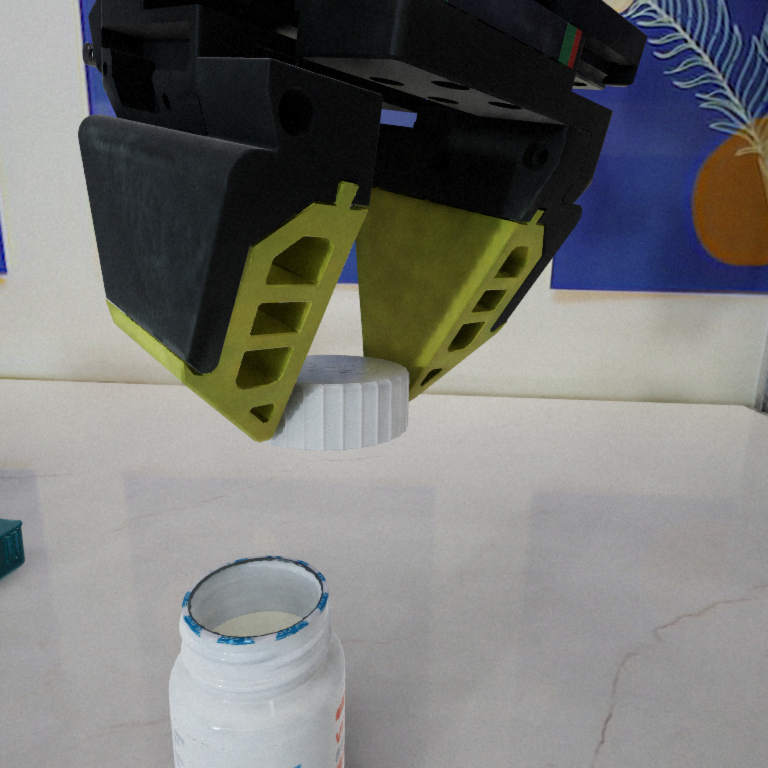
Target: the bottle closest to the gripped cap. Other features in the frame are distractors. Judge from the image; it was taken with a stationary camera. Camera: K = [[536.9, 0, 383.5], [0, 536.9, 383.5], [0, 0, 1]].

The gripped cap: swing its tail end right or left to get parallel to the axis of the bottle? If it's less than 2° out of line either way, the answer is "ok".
ok
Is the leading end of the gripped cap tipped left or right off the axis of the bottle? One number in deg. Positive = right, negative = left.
-0.2
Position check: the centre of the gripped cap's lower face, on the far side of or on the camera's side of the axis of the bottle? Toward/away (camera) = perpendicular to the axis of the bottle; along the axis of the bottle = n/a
Far side
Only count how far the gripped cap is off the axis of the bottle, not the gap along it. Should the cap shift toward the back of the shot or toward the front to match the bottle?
Toward the front
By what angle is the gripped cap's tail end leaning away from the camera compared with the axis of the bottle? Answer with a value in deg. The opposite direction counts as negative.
0.5
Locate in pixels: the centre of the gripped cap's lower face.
(328, 424)
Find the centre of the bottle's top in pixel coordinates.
(257, 592)
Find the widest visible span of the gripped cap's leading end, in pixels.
161 px
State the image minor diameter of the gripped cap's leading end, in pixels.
47 px
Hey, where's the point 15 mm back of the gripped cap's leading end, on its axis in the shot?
(327, 368)
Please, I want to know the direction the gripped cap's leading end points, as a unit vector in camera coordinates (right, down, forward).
[-0.02, 0.98, 0.22]
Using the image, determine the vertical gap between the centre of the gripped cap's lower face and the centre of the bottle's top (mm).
39 mm
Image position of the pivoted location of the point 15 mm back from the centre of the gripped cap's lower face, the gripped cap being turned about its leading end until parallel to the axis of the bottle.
(327, 368)
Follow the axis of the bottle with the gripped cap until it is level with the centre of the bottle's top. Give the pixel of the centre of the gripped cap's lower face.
(328, 557)
